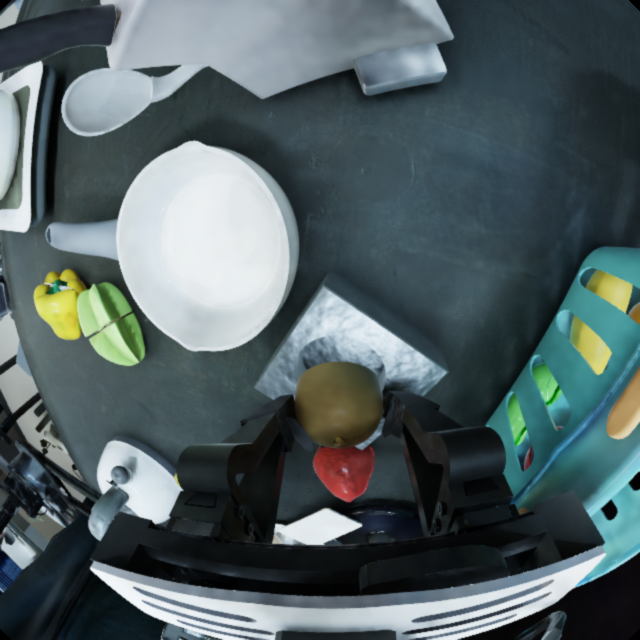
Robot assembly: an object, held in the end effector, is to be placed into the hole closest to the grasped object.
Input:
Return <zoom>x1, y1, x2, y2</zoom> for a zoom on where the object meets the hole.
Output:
<zoom>260, 300, 430, 470</zoom>
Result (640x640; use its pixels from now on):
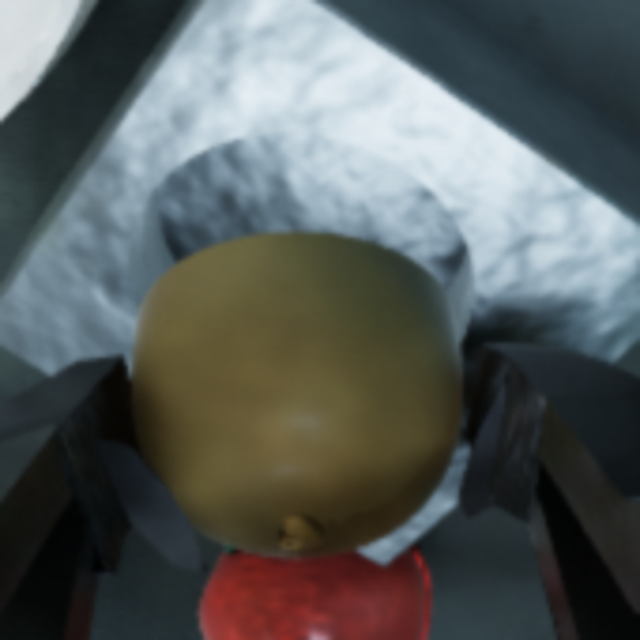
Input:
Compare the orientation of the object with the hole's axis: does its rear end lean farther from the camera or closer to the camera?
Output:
Farther
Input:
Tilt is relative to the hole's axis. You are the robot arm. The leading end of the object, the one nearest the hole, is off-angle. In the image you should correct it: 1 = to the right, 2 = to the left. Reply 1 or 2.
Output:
1
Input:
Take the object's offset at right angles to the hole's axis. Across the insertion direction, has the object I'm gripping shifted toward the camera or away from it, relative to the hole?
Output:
It has shifted away from the camera.
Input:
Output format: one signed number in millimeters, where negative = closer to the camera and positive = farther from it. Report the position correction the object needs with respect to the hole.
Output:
-3
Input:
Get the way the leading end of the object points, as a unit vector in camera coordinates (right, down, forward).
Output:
[0.00, -0.64, 0.77]
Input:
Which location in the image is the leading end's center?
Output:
[293, 333]
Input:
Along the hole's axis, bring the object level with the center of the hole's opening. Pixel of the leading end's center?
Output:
[298, 305]
